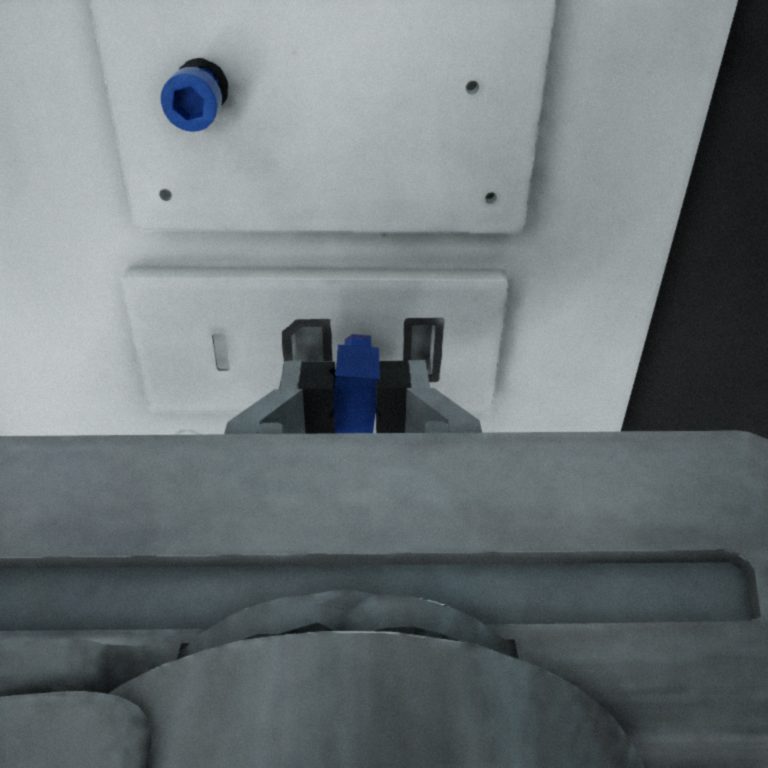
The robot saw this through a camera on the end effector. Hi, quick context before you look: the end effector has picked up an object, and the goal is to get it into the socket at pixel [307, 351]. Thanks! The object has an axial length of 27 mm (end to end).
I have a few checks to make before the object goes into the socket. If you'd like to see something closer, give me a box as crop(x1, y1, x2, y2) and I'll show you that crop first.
crop(250, 270, 460, 480)
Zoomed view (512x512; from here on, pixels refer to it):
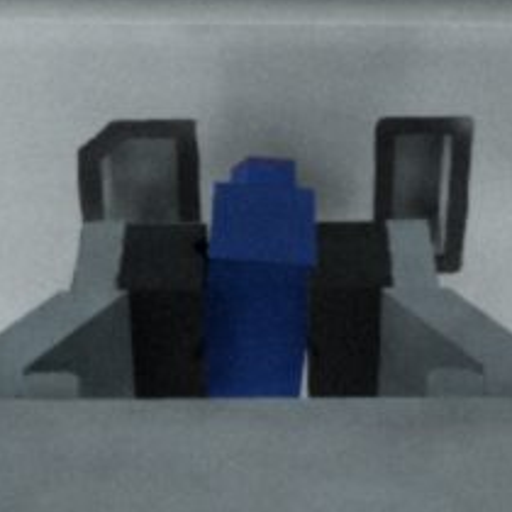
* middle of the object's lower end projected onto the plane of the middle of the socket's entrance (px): [258, 188]
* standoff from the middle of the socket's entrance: 6.1 mm
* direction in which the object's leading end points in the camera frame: [-0.02, -0.56, 0.83]
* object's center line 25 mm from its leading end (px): [255, 328]
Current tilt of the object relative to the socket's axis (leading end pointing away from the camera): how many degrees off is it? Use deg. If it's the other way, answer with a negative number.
1
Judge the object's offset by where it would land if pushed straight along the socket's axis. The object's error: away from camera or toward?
Toward the camera.
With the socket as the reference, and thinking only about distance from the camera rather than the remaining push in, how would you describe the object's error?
Closer to the camera than the target
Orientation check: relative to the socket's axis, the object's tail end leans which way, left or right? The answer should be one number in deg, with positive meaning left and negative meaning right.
0
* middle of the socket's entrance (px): [140, 198]
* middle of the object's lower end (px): [258, 213]
